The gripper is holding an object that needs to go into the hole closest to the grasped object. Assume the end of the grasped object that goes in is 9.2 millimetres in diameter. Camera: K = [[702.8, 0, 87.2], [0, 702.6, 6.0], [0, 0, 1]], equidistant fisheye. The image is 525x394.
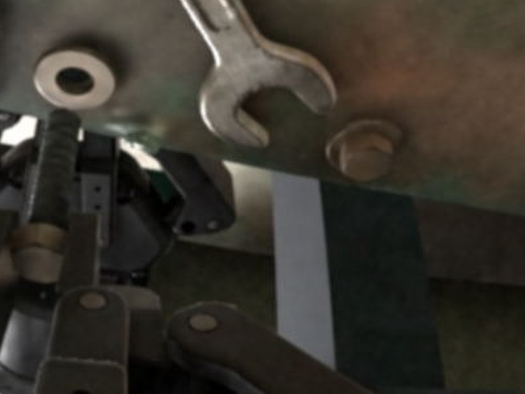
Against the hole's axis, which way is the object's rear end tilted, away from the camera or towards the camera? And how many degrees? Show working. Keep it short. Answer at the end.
Leading end at (64, 118)
30 mm back along its center line: (49, 207)
If it were straight, that would be at (44, 209)
The difference has a component of 2.9 px towards the camera
At about 2.4 px/mm, that's 2.9 / 2.4 = 1.2 mm
Its rear end leans asin(1.2 / 30) = 2° that way, so its leading end points away from the camera
Answer: 2° towards

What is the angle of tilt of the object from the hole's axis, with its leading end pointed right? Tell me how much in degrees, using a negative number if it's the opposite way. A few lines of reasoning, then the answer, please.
Leading end at (64, 118)
30 mm back along its center line: (49, 207)
If it were straight, that would be at (44, 209)
The difference has a component of 4.3 px right
At about 4.27 px/mm, that's 4.3 / 4.27 = 1.0 mm
Its rear end leans asin(1.0 / 30) = 2° that way, so its leading end points left
Answer: -2
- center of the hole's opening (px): (74, 81)
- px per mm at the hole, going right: 3.6
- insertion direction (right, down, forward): [0.13, -0.61, 0.78]
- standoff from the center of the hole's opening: 14.5 mm
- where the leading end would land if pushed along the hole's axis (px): (72, 81)
